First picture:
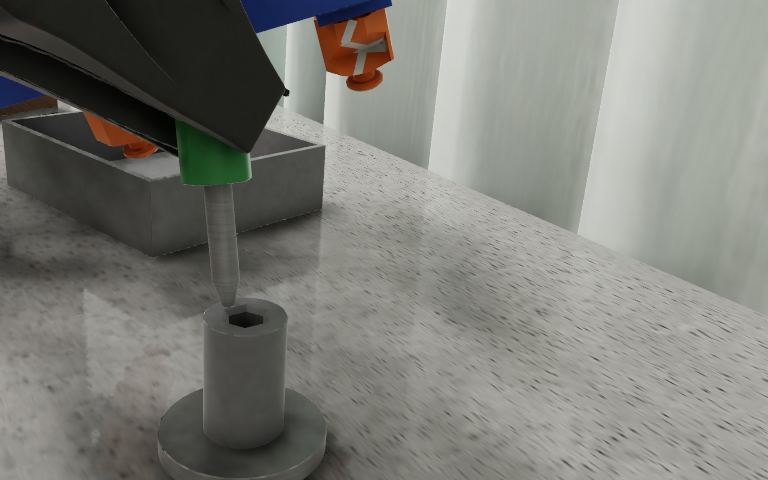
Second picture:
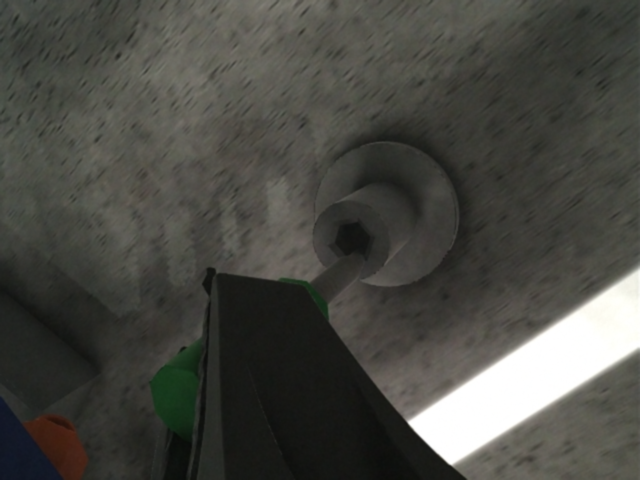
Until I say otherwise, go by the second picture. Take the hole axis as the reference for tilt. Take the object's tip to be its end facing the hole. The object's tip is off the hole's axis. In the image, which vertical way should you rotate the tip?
Down

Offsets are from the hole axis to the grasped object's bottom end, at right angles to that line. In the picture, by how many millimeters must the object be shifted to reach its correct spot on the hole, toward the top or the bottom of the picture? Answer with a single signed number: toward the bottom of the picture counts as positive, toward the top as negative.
-3.5 mm

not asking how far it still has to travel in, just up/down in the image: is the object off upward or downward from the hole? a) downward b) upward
a

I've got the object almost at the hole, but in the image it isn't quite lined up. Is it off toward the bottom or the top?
bottom

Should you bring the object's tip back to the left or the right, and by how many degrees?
The left, 9°

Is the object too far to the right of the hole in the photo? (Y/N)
Y
